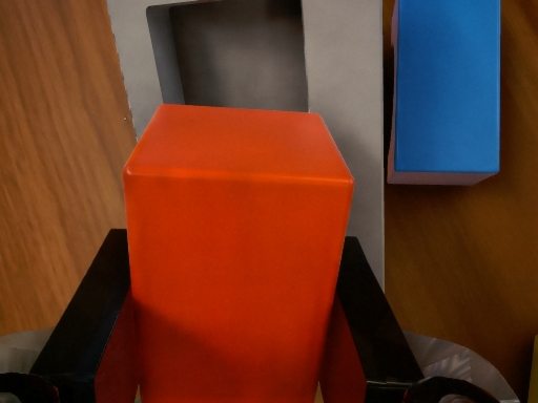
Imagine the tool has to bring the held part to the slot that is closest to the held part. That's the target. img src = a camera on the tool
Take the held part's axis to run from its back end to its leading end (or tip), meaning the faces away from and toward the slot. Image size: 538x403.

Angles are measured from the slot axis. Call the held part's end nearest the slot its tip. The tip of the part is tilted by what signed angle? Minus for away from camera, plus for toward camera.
+2.7°
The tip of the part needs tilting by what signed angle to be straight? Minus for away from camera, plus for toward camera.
-2.7°
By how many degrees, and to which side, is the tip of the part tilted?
6.7° to the left
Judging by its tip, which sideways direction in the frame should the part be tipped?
Right
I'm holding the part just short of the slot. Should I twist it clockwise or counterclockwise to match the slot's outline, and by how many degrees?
Counterclockwise, 10.4 degrees.
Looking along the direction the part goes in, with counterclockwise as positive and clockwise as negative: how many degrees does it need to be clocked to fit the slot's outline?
10.4°
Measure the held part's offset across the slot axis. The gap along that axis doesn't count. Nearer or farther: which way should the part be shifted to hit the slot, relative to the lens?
Nearer
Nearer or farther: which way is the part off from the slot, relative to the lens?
Farther
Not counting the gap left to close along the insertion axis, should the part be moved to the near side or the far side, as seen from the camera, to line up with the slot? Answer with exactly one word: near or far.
near
